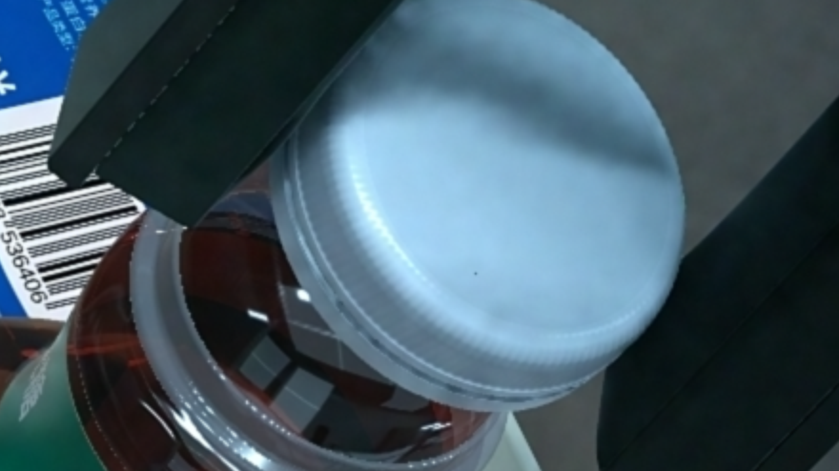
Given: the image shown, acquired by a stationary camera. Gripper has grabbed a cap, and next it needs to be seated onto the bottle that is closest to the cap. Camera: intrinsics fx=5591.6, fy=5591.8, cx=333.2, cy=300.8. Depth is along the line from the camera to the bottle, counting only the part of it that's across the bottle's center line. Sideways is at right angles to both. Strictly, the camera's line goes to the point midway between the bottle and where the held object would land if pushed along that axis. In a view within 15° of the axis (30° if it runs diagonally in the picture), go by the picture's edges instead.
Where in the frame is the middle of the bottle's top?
(389, 251)

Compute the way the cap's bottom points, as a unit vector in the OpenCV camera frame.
[-0.48, 0.38, 0.79]

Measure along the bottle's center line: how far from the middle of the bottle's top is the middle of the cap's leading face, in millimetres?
7.1 mm

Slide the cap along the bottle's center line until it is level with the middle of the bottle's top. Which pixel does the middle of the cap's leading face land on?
(420, 256)

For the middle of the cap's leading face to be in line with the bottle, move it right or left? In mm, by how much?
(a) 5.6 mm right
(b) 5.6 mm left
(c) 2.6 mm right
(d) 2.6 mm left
d

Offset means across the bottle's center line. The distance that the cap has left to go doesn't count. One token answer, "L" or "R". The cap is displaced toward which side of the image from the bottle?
R

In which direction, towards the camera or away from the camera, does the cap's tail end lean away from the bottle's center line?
Towards

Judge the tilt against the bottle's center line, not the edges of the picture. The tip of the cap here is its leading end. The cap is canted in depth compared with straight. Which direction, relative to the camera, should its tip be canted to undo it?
Toward the camera

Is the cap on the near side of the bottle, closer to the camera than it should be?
No

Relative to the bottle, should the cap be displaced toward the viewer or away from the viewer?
Toward the viewer

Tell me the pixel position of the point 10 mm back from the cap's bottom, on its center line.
(507, 174)

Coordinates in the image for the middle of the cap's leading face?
(454, 216)

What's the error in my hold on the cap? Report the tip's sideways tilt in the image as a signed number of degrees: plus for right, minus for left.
-7°

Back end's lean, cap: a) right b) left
a
